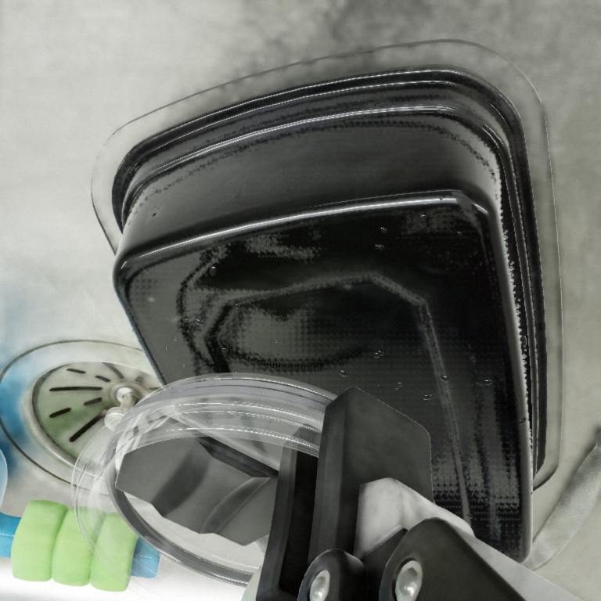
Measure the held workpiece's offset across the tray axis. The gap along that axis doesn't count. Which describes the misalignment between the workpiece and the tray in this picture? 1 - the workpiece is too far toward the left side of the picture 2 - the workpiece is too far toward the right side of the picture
1

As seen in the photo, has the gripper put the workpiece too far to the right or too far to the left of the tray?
It has put it too far to the left.

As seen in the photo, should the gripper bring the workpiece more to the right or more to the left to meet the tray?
It should bring it more to the right.

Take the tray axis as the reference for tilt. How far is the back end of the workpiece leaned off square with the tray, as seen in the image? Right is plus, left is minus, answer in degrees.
-4°

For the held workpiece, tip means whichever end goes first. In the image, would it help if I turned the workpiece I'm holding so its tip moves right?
No

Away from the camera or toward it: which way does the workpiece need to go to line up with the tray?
away

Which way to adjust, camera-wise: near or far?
Far.
